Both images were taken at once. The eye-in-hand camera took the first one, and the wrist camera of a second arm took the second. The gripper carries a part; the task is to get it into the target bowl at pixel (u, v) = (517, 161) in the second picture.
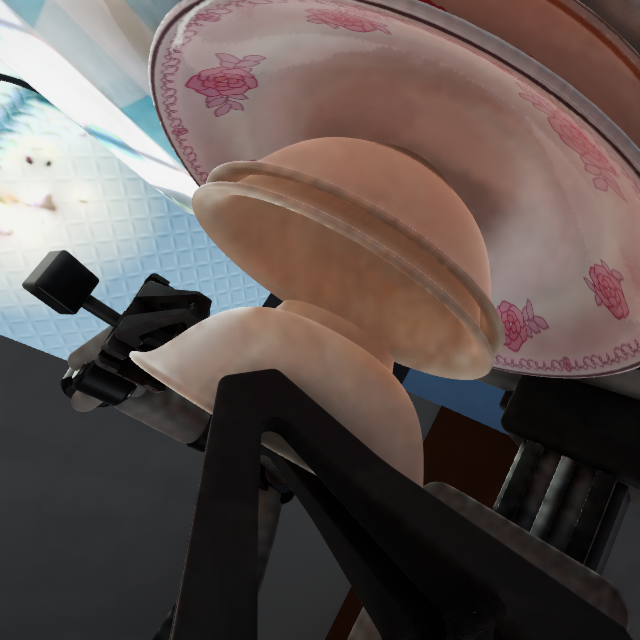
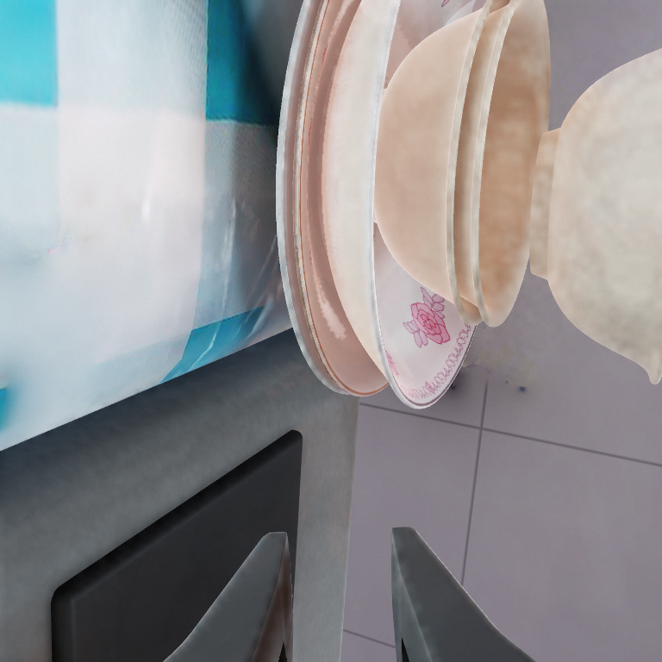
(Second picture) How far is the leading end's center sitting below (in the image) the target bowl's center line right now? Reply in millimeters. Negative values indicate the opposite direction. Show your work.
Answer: Leading end at (538,204), target bowl at (517,161)
Gap along the axis ≈ 9.2 mm
Pushed straight in, it lands at (512,202)
Its miss has a component of 41.3 px toward the bottom of the picture
Scale that way ≈ 2.93 px/mm
Offset = 41.3 / 2.93 = 14.1 mm
Final answer: 14.1
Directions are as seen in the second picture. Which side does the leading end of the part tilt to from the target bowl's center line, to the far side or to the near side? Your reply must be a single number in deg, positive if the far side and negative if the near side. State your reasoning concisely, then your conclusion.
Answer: If it were straight, the part would be seen about 81° from end-on
It's seen about 85° from end-on
Its tail end leans 85 - 81 = 4° to the far side, so its leading end points to the near side
Final answer: -4
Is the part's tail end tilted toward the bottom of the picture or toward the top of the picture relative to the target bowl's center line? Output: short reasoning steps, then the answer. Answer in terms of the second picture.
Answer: Leading end at (538,204)
30 mm back along its center line: (631,208)
If it were straight, that would be at (630,212)
The difference has a component of 4.4 px toward the top of the picture
At about 3.07 px/mm, that's 4.4 / 3.07 = 1.4 mm
Its tail end leans asin(1.4 / 30) = 3° that way, so its leading end points toward the bottom of the picture
Final answer: Up
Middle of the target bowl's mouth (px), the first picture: (331,297)
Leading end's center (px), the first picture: (336,335)
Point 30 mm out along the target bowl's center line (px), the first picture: (289,369)
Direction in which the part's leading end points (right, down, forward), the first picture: [0.48, -0.84, 0.26]
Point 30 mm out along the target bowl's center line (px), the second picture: (608,167)
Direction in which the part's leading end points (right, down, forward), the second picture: [-0.94, -0.09, 0.33]
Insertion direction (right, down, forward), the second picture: [-0.91, -0.15, 0.38]
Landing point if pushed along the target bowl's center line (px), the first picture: (347,314)
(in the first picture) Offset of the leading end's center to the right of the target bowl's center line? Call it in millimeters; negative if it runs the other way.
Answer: 8.6
